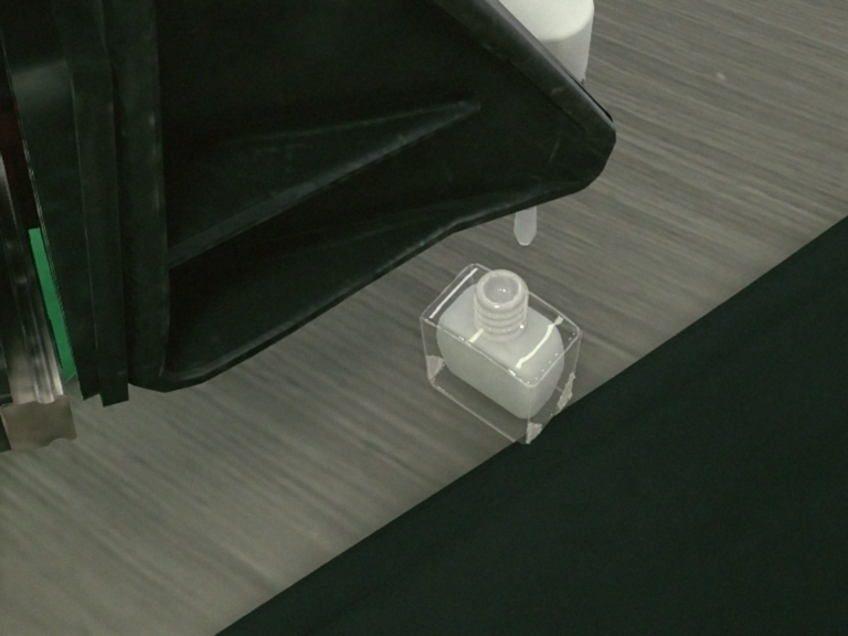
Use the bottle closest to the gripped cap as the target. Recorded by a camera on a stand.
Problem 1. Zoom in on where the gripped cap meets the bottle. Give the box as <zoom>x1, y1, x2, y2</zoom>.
<zoom>440, 200, 590, 350</zoom>
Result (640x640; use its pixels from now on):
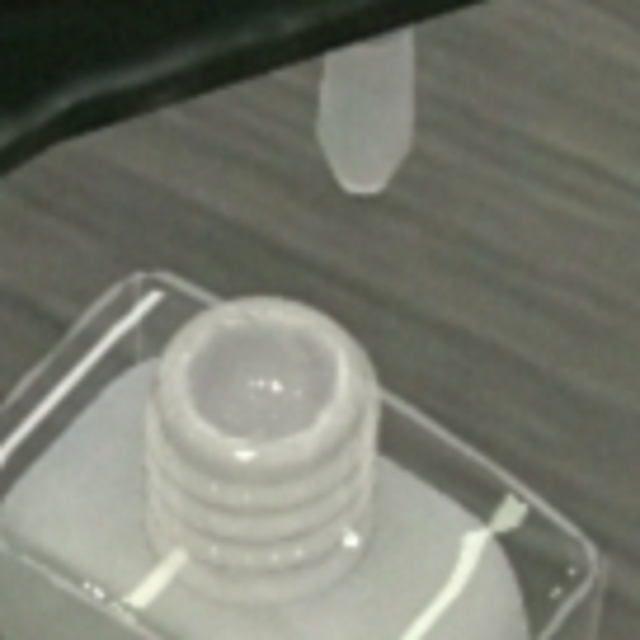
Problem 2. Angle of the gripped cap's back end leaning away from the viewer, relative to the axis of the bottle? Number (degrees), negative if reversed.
-1
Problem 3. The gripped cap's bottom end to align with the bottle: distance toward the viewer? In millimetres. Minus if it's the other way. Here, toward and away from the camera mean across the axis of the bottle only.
-1.6
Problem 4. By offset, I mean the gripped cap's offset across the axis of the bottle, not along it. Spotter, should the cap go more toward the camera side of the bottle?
No
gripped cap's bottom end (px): [361, 176]
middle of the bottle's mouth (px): [261, 376]
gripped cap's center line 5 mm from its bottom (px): [366, 108]
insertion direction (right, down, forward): [0.05, 0.56, 0.83]
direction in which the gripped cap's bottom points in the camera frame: [0.04, 0.55, 0.84]
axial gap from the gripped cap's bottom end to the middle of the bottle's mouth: 18.3 mm
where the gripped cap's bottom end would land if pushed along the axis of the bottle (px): [350, 404]
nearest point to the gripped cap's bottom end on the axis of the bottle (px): [266, 146]
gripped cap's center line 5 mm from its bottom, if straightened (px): [364, 107]
